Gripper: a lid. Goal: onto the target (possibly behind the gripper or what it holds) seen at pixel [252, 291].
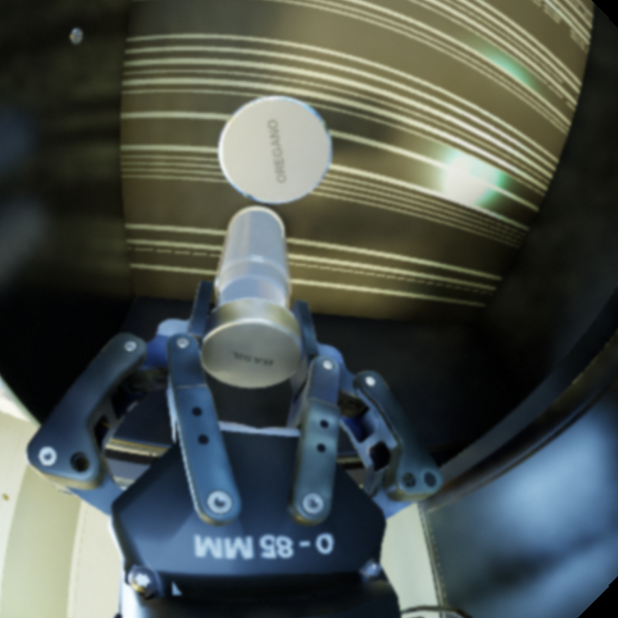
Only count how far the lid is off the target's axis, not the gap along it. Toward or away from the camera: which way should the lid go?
Away from the camera
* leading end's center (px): [251, 336]
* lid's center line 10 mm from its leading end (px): [251, 352]
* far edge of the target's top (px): [251, 319]
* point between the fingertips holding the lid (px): [251, 303]
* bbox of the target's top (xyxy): [214, 258, 290, 318]
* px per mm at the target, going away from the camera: 1.4
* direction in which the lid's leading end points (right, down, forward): [-0.07, -0.63, 0.77]
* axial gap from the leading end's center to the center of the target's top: 37.1 mm
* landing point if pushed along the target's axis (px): [253, 286]
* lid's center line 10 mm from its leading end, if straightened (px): [250, 353]
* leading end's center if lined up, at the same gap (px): [250, 340]
